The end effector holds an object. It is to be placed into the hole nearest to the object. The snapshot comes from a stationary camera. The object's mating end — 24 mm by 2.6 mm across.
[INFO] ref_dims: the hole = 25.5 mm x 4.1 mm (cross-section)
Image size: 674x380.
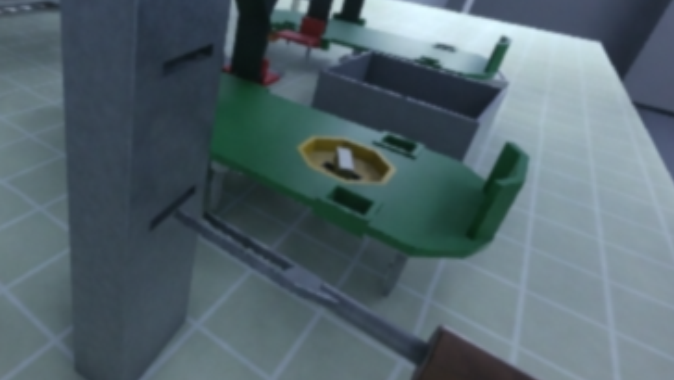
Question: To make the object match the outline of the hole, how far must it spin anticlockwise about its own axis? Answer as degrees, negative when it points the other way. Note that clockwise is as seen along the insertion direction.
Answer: 31
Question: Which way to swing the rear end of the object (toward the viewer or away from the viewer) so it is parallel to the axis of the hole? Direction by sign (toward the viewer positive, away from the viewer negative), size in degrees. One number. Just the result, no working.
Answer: -3
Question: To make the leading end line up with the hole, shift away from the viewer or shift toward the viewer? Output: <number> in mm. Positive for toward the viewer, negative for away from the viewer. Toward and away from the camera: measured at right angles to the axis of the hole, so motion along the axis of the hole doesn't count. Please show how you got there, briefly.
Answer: Leading end at (190, 213), hole at (174, 206)
Gap along the axis ≈ 6.1 mm
Pushed straight in, it lands at (174, 205)
Its miss has a component of 0.3 px away from the viewer
Scale that way ≈ 1.22 px/mm
Offset = 0.3 / 1.22 = 0.2 mm
Answer: 0.2
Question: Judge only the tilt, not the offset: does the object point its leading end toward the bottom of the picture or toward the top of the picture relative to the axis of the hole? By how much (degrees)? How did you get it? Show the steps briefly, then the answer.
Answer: Leading end at (190, 213)
50 mm back along its center line: (336, 302)
If it were straight, that would be at (343, 286)
The difference has a component of 17.4 px toward the bottom of the picture
At about 3.74 px/mm, that's 17.4 / 3.74 = 4.7 mm
Its rear end leans asin(4.7 / 50) = 5° that way, so its leading end points toward the top of the picture
Answer: Up, 5°
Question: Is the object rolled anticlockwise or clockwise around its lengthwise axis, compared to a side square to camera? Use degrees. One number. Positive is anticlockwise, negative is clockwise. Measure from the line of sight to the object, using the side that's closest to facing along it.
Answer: 12
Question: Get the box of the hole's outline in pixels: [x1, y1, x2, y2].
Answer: [150, 184, 195, 231]
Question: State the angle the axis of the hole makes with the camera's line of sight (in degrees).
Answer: 66°
